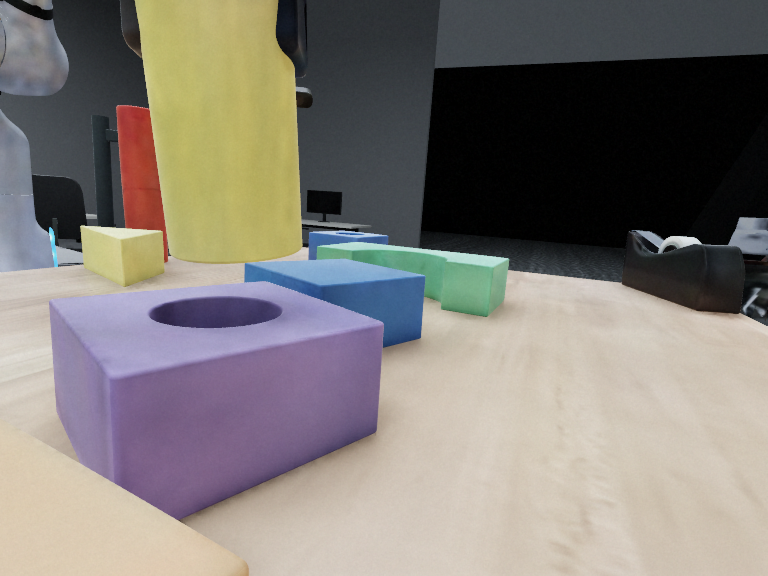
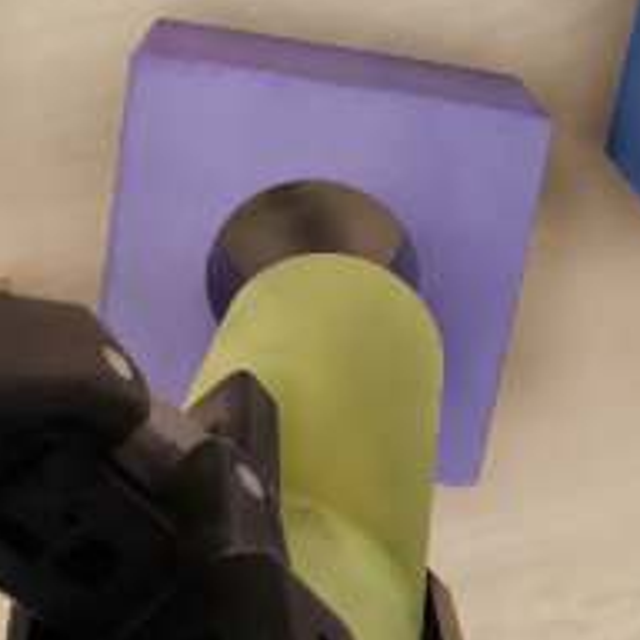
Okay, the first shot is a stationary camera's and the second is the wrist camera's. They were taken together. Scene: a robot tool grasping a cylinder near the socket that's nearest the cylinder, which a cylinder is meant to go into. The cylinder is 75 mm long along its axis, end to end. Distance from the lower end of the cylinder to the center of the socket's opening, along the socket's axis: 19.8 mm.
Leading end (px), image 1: (239, 249)
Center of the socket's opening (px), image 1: (219, 310)
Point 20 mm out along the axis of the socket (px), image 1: (218, 247)
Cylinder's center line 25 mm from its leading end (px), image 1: (231, 165)
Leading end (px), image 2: (330, 356)
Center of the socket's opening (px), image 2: (312, 281)
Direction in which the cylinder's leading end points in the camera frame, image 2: [0.13, -0.28, 0.95]
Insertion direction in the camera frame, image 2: [0.01, -0.26, 0.96]
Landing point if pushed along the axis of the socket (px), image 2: (329, 311)
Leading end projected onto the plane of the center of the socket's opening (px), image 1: (238, 312)
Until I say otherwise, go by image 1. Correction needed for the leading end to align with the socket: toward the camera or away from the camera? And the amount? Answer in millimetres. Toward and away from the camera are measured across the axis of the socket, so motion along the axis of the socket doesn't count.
3 mm away
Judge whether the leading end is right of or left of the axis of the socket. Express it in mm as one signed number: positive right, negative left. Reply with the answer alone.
6
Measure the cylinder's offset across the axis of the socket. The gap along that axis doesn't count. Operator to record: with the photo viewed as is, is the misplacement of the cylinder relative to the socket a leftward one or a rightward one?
Rightward
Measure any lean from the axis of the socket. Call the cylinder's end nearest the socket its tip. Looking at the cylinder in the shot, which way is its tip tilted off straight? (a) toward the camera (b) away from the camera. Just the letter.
b
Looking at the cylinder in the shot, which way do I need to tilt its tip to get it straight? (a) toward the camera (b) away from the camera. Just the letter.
a
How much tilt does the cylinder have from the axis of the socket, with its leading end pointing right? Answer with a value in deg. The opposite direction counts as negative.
5.0
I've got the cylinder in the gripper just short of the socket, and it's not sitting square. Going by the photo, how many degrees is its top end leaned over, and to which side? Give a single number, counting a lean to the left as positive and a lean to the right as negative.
5.0°
